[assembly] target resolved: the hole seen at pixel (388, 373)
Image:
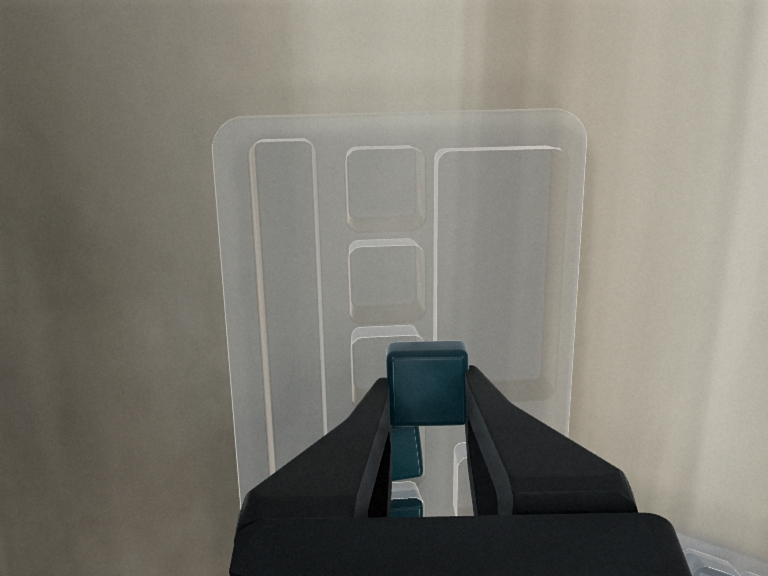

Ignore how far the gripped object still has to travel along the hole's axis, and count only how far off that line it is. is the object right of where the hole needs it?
yes

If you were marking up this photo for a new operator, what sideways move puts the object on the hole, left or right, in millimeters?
Left, 10 mm

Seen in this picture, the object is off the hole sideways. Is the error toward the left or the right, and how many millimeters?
Toward the right, 10 mm

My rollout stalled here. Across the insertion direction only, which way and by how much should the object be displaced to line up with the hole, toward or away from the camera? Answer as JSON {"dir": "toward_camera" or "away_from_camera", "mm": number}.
{"dir": "away_from_camera", "mm": 10}

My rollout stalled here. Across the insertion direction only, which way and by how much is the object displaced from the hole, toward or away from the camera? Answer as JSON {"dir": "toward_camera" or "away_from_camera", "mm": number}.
{"dir": "toward_camera", "mm": 10}

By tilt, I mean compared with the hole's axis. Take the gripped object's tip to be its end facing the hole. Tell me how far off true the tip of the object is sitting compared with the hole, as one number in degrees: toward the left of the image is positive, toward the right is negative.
-6°

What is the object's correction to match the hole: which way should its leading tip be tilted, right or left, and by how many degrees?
Left, 6 degrees
